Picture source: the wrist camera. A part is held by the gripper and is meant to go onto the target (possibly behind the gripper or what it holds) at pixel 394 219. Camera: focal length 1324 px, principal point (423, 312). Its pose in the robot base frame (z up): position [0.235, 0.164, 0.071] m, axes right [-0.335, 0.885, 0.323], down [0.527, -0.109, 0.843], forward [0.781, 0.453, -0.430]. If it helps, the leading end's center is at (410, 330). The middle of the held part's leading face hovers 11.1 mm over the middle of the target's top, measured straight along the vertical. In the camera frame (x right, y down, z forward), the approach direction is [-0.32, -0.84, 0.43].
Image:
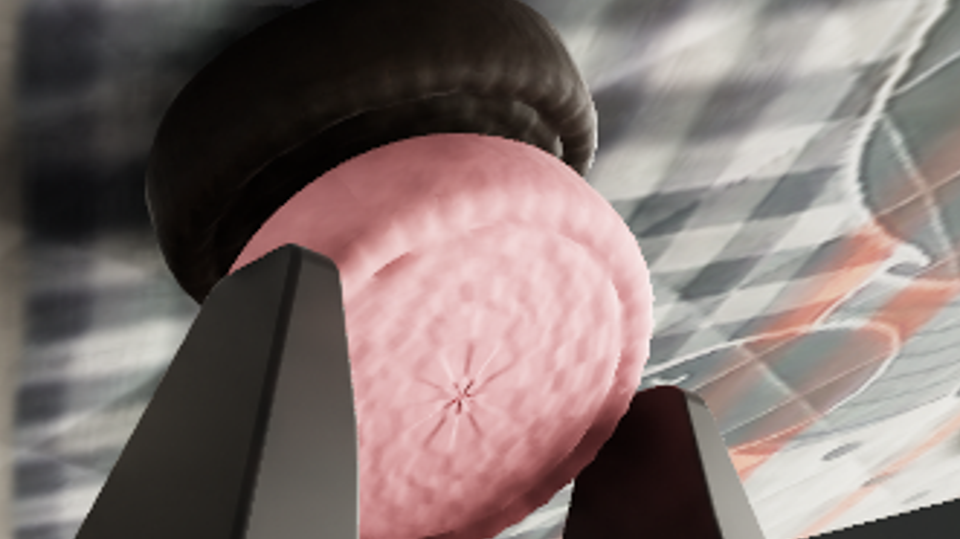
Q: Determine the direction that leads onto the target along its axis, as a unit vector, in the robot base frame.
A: [0.00, 0.00, -1.00]

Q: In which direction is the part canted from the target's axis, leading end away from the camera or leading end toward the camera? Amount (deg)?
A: 23° away

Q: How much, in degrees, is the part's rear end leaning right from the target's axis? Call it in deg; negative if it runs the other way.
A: 12

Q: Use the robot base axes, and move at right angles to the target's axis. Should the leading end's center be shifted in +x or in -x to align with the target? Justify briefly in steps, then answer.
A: Move right ≈ 2.2 mm, along [-0.50, 0.87, 0.00]
Move away from the camera ≈ 0.2 mm, along [0.87, 0.50, 0.00]
x: 2.2 × -0.5 + 0.2 × 0.87 = -0.9 mm
=> -x

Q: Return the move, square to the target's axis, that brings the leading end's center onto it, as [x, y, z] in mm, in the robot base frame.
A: [-0.9, 2.0, 0.0]

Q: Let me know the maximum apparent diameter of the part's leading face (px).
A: 448

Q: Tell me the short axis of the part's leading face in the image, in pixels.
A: 327

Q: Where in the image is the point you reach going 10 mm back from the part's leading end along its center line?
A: (460, 395)

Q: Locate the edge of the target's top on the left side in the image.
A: (185, 299)

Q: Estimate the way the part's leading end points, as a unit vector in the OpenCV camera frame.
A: [-0.42, -0.53, 0.73]

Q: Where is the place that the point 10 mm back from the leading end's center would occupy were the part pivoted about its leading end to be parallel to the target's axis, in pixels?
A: (447, 430)

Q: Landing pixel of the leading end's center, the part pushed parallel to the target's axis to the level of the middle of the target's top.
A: (371, 227)

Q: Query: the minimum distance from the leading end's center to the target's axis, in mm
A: 2.2
